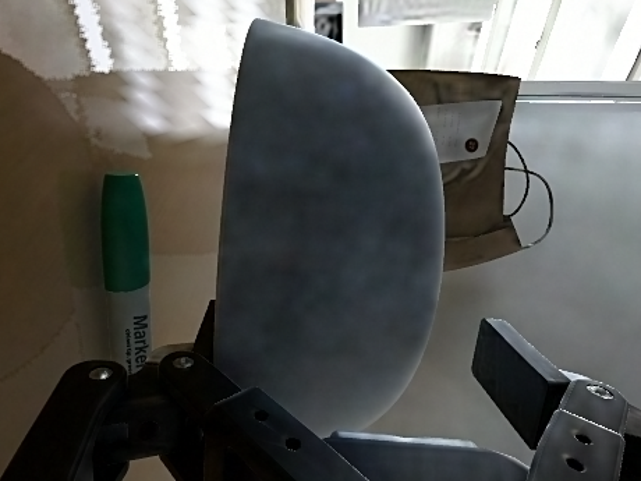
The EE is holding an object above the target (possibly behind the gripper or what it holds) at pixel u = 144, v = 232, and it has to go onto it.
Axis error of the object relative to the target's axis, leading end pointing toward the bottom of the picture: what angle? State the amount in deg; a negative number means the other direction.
0
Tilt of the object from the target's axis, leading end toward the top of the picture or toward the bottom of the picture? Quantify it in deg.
0°
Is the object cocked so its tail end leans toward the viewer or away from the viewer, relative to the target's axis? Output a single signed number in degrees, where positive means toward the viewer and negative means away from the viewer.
-9
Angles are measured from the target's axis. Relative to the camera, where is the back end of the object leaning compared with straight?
Away from the camera
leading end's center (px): [244, 239]
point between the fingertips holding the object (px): [347, 320]
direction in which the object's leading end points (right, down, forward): [-1.00, -0.08, 0.02]
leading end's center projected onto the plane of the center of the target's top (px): [144, 232]
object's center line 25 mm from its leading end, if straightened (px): [300, 243]
